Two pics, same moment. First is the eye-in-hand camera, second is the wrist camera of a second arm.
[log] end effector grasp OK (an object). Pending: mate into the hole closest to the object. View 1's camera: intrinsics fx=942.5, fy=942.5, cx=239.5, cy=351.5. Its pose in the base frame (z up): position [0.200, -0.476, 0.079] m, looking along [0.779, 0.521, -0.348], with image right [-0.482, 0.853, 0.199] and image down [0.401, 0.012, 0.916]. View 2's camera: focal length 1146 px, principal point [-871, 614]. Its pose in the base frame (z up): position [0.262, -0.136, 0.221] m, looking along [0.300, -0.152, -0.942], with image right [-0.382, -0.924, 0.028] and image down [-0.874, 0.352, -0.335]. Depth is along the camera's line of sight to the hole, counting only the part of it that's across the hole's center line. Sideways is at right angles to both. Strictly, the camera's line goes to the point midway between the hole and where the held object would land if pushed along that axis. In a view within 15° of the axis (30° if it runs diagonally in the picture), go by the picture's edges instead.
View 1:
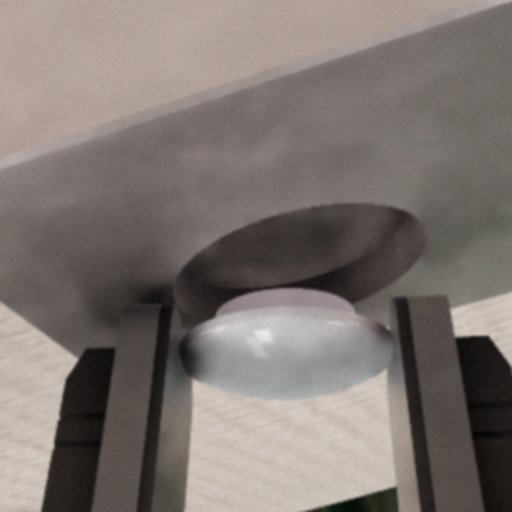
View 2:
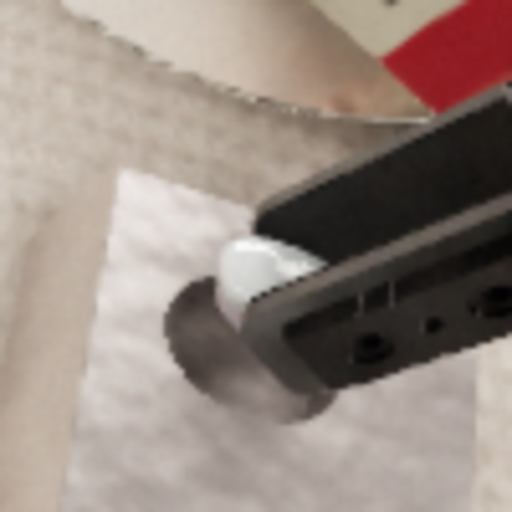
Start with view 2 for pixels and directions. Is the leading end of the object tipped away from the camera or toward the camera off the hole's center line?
toward
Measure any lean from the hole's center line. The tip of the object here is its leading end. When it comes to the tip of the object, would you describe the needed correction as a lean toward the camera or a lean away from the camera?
Away
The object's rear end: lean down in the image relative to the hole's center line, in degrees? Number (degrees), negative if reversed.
-4
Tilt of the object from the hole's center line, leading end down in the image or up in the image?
down
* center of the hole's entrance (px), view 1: [300, 271]
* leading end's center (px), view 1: [285, 317]
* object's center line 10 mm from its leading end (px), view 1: [287, 386]
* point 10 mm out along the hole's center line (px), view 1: [317, 338]
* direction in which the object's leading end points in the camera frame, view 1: [-0.01, -0.93, 0.36]
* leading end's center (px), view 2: [262, 314]
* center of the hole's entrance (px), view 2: [253, 347]
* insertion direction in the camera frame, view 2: [-0.03, 0.34, 0.94]
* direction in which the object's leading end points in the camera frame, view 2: [-0.14, 0.47, 0.87]
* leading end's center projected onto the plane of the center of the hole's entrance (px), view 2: [240, 328]
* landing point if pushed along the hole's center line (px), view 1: [277, 287]
